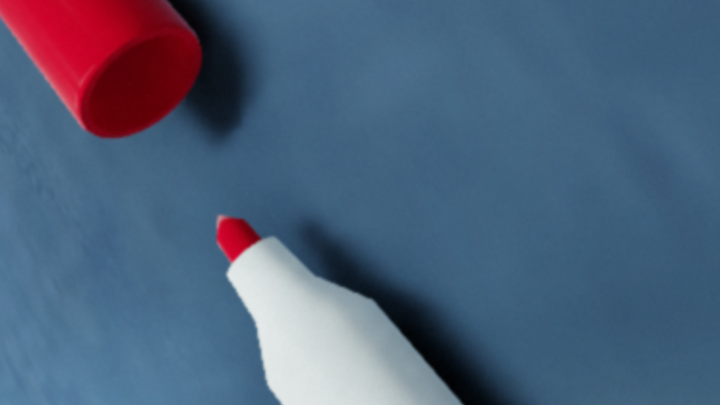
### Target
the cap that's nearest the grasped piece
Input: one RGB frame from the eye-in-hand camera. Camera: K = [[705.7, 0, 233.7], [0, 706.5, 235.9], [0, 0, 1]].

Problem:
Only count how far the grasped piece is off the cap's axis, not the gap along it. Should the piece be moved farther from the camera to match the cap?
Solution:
No

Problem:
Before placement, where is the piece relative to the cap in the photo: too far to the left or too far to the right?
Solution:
It's too far to the left.
